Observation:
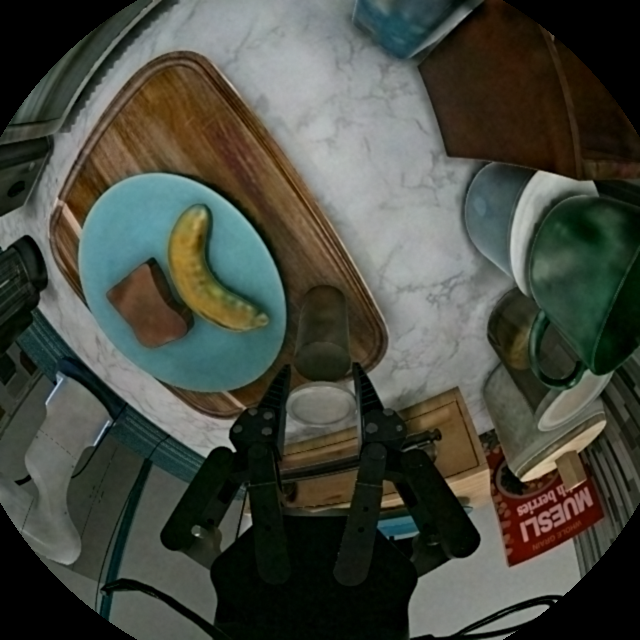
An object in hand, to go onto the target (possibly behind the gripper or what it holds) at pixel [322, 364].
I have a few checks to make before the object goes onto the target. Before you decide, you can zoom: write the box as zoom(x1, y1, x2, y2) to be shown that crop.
zoom(250, 330, 370, 450)
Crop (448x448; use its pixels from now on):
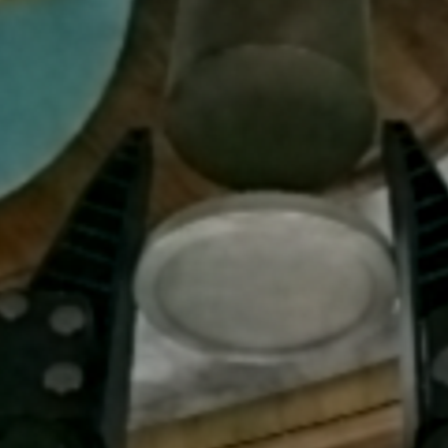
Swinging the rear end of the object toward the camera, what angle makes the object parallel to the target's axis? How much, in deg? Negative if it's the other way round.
0.3
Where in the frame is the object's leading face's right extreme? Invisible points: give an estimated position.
(397, 274)
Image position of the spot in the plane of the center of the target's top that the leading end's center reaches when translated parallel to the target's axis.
(271, 145)
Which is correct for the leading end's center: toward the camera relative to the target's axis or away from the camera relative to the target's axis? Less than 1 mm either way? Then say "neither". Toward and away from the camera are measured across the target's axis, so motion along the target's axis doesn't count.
Away
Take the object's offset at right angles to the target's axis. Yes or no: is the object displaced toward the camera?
No
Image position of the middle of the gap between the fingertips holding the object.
(266, 137)
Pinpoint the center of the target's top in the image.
(268, 128)
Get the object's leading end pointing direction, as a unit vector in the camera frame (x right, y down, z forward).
[0.01, -0.58, 0.82]
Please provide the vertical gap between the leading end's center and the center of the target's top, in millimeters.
29.2 mm
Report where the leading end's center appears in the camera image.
(266, 273)
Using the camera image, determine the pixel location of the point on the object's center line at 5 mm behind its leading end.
(266, 298)
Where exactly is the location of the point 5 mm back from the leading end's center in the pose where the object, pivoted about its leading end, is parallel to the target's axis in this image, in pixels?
(265, 298)
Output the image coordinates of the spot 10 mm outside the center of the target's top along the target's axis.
(267, 168)
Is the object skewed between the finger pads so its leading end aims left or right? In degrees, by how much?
Can't tell exactly from this view: probably between 20.0° left and 8.0° right. A closer look or another angle would help.
